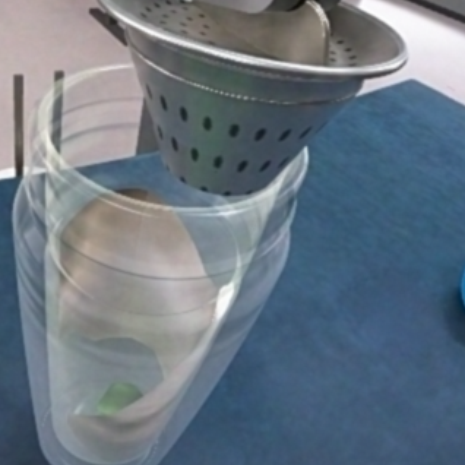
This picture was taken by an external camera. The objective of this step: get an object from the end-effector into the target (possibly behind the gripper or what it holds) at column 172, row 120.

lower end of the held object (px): [218, 158]
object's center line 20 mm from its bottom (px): [245, 49]
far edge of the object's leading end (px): [221, 127]
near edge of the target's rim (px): [145, 200]
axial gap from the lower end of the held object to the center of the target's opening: 1.8 mm
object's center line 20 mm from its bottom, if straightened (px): [244, 50]
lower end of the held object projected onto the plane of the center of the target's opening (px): [216, 166]

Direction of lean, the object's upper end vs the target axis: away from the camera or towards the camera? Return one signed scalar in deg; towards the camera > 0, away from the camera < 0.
-1

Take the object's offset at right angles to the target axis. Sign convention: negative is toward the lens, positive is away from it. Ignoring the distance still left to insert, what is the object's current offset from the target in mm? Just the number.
-12.2

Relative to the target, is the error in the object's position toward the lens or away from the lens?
Toward the lens

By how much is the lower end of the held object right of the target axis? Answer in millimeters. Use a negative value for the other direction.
9.7
